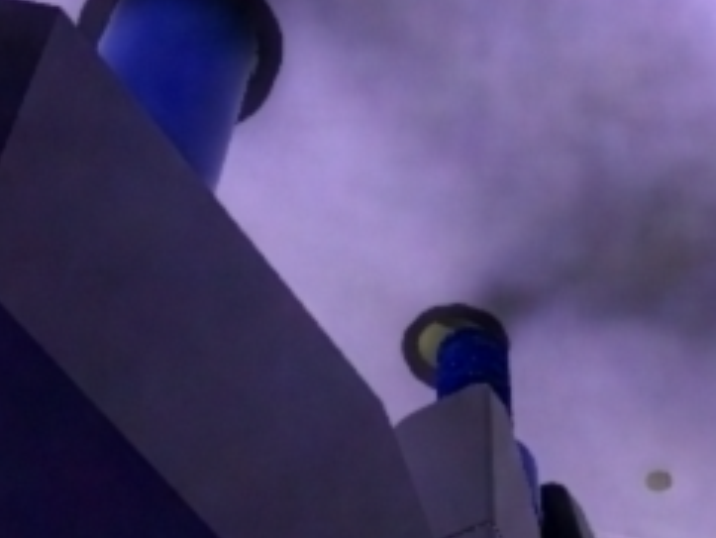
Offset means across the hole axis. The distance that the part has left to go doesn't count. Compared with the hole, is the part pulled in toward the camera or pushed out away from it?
Pulled in
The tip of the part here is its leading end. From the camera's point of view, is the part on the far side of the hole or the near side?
The near side
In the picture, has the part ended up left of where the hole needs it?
No
